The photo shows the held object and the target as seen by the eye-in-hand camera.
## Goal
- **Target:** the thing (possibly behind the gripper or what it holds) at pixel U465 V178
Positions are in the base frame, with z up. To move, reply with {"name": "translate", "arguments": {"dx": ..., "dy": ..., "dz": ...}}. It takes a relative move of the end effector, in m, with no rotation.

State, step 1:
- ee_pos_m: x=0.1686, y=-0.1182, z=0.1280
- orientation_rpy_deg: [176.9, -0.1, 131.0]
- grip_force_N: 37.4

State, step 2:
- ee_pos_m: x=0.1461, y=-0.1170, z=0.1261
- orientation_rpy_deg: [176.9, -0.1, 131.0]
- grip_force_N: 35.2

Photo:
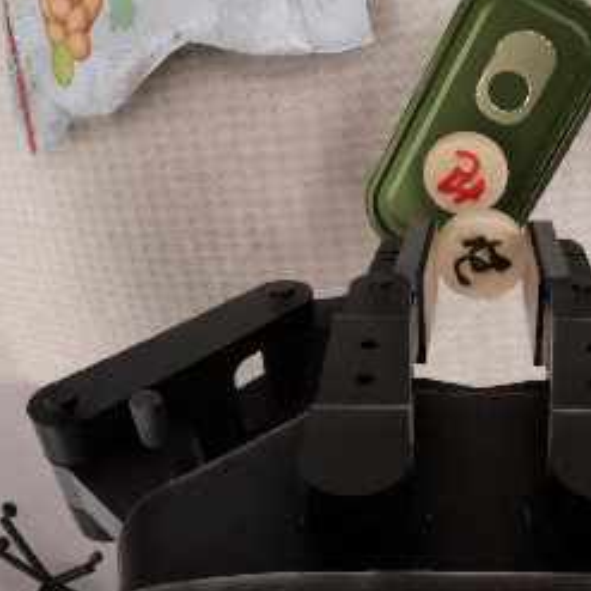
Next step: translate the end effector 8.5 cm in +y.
{"name": "translate", "arguments": {"dx": 0.0000, "dy": 0.0850, "dz": 0.0000}}
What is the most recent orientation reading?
[176.9, -0.1, 131.0]
